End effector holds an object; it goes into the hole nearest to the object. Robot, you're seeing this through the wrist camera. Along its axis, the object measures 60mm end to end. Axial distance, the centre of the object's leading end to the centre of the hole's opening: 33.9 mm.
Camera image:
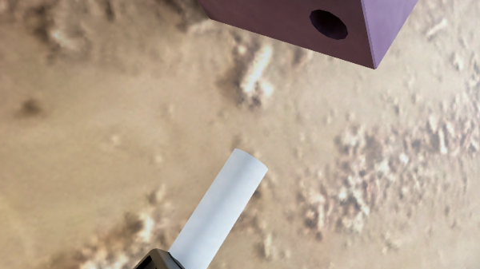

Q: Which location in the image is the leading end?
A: (251, 159)

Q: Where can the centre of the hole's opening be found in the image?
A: (328, 25)

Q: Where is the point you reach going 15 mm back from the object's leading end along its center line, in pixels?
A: (209, 224)

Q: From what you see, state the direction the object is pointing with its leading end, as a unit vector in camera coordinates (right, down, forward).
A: [0.53, -0.82, 0.22]

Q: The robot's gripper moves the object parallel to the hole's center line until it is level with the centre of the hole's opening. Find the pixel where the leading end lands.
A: (336, 28)

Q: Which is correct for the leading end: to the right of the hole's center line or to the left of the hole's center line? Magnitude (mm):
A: 1.8 mm right

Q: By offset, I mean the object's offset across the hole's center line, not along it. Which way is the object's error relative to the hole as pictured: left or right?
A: Right

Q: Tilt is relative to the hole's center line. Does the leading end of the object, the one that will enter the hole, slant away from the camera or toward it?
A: away

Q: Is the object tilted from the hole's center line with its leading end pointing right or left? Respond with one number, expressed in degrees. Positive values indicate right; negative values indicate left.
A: -0.4
